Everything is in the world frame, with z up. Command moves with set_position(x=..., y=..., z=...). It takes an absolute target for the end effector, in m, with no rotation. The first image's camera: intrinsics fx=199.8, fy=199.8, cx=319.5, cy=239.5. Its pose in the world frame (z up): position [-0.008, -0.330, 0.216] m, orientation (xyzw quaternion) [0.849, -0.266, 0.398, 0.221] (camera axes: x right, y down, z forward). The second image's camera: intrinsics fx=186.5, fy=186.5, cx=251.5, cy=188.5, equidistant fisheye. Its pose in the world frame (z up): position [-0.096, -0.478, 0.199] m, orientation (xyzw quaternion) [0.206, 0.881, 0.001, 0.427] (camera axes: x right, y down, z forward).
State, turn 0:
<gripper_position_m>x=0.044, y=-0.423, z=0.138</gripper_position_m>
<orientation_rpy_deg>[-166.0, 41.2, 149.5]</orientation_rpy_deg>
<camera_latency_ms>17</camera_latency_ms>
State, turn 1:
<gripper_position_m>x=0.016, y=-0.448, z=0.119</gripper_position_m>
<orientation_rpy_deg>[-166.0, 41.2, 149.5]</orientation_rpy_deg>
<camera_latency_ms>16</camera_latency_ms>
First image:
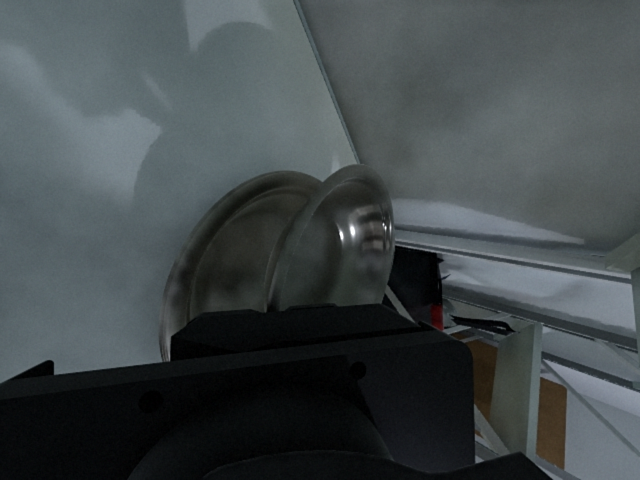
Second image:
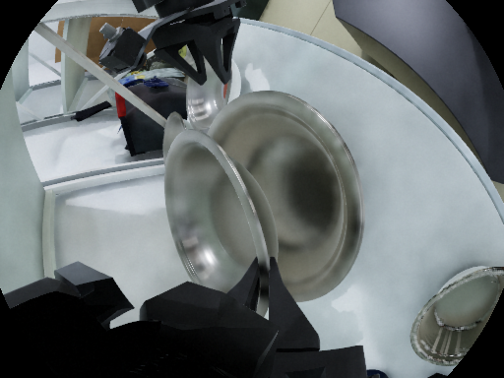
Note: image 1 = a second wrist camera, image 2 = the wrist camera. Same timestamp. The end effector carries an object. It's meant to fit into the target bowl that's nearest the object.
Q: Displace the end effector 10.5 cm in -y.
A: set_position(x=0.016, y=-0.553, z=0.119)
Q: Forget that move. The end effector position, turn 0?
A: x=0.044, y=-0.423, z=0.138
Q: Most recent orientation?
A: [-166.0, 41.2, 149.5]
